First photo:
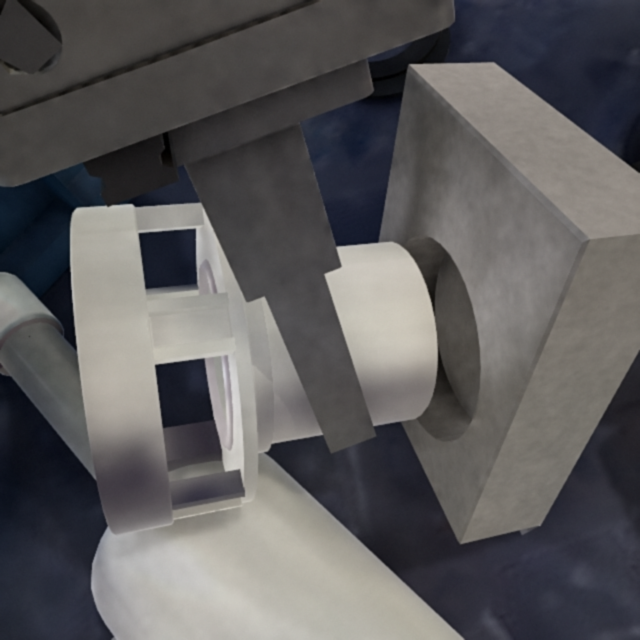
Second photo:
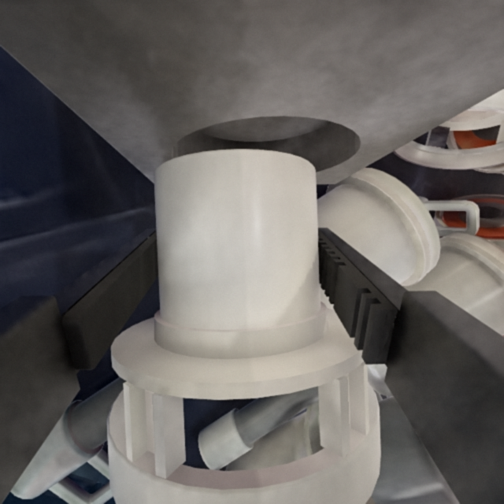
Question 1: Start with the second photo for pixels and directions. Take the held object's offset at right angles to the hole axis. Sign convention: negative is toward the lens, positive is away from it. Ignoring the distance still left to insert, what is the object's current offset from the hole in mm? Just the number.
3.3
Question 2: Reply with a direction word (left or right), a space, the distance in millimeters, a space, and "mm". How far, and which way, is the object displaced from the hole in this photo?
left 9.6 mm
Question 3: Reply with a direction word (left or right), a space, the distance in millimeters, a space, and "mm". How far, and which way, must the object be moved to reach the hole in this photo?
right 9.6 mm
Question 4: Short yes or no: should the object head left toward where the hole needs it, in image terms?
No
